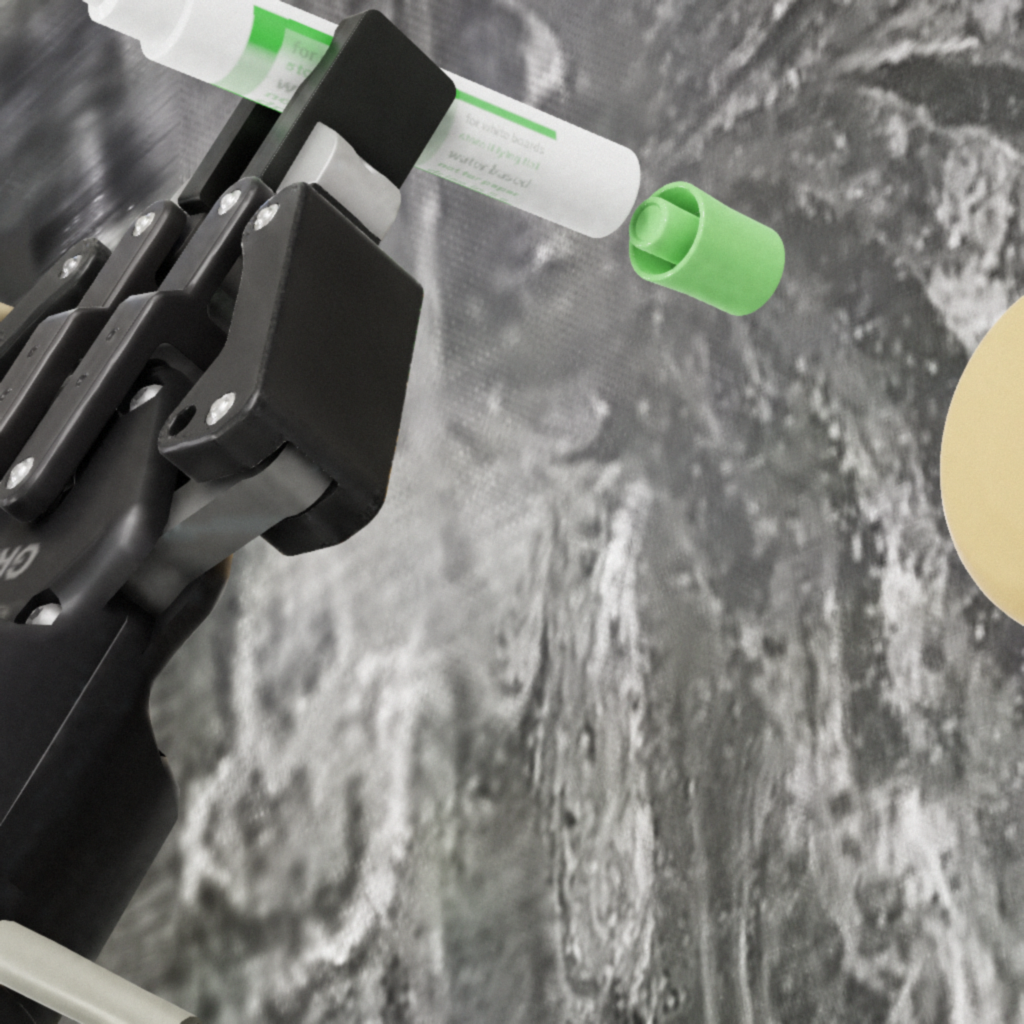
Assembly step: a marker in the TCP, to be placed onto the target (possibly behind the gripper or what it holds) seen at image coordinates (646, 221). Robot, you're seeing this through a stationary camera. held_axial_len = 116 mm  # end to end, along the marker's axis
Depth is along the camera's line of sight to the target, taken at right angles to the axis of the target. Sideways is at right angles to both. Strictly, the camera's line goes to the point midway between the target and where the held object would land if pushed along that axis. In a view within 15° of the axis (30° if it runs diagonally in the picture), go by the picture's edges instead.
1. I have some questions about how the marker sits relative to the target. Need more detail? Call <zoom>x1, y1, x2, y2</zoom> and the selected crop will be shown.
<zoom>460, 90, 730, 360</zoom>
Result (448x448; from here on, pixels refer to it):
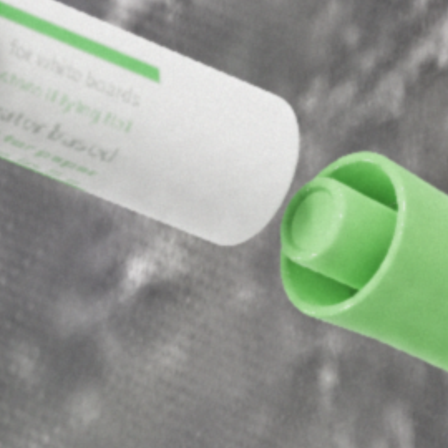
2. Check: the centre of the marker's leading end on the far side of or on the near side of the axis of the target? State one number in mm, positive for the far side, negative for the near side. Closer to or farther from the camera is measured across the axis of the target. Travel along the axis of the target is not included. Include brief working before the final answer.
Leading end at (252, 172), target at (309, 218)
Gap along the axis ≈ 4.3 mm
Pushed straight on, it lands at (281, 185)
Its miss has a component of 39.5 px to the far side
Scale that way ≈ 5.91 px/mm
Offset = 39.5 / 5.91 = 6.7 mm
Final answer: 6.7
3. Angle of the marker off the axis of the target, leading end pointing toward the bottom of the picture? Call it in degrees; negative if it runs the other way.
-2
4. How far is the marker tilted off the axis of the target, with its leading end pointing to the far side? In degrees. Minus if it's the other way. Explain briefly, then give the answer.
Leading end at (252, 172)
20 mm back along its center line: (103, 110)
If it were straight, that would be at (117, 108)
The difference has a component of 12.7 px to the far side
At about 5.76 px/mm, that's 12.7 / 5.76 = 2.2 mm
Its rear end leans asin(2.2 / 20) = 6° that way, so its leading end points to the near side
Final answer: -6
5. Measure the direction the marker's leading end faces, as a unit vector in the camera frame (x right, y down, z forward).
[0.80, 0.27, 0.54]
